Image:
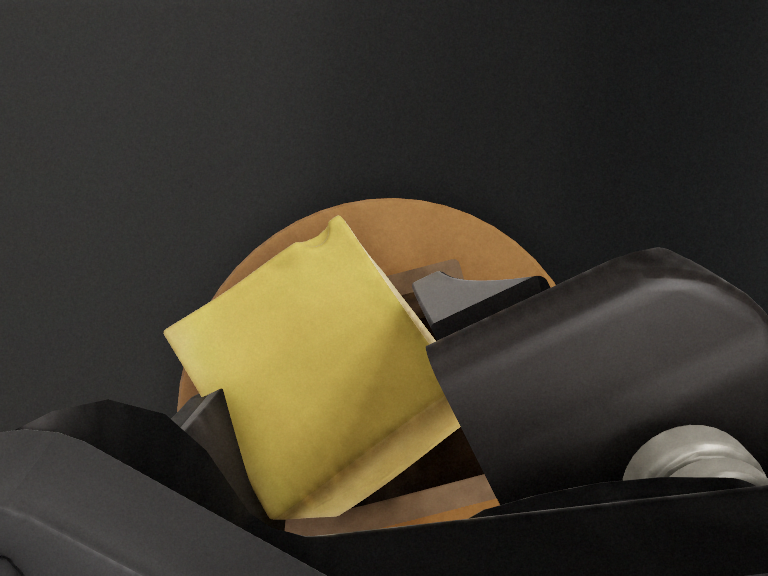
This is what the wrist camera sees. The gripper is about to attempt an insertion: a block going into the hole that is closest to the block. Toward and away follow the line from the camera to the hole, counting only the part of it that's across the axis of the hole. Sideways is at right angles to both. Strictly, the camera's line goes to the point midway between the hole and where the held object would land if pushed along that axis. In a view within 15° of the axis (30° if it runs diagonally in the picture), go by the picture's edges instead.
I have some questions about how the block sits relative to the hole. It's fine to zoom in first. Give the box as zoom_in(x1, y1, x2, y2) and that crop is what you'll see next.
zoom_in(140, 126, 590, 576)
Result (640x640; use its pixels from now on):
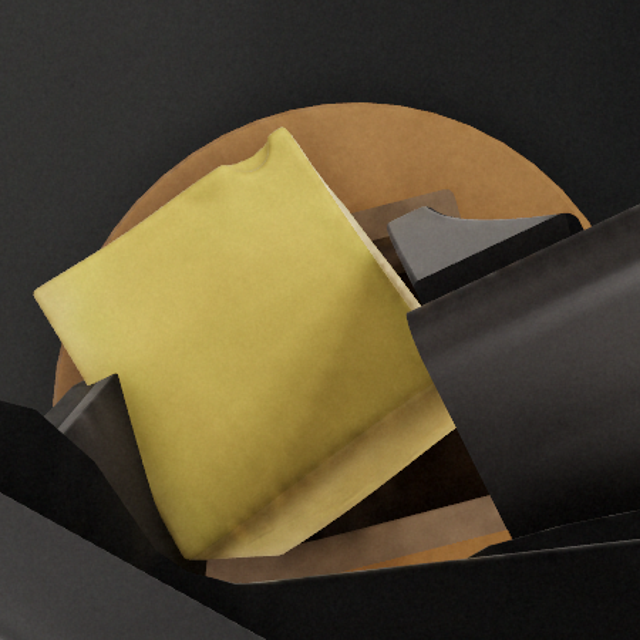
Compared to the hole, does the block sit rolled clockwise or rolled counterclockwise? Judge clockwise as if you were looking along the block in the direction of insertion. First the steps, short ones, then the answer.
Across its leading end, its midline runs from (211, 449) to (416, 299)
Matched to the hole, that would run from (195, 405) to (436, 342)
So it's rolled about 22° counterclockwise
=> counterclockwise
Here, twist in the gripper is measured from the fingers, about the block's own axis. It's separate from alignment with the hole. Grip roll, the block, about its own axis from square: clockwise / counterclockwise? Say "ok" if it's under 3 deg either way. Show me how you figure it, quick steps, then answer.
Across its leading end, its midline runs from (211, 449) to (416, 299)
Square in the fingers, that would run from (200, 427) to (428, 321)
So it's rolled about 12° counterclockwise
=> counterclockwise
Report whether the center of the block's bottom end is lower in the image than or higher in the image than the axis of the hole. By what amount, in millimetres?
0.5 mm higher
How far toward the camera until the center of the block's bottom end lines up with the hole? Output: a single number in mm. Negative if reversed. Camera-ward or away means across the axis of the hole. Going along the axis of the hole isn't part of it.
2.7
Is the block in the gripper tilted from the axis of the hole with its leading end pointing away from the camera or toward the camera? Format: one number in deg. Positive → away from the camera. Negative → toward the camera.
0
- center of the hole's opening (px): (330, 387)
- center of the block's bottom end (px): (313, 374)
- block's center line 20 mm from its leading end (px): (271, 352)
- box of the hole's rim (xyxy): [179, 220, 499, 561]
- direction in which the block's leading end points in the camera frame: [0.22, 0.25, 0.94]
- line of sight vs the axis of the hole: 16 deg
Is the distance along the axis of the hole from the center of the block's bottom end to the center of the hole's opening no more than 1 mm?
yes
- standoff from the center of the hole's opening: 0.6 mm
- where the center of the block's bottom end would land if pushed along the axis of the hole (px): (314, 375)
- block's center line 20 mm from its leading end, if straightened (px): (270, 352)
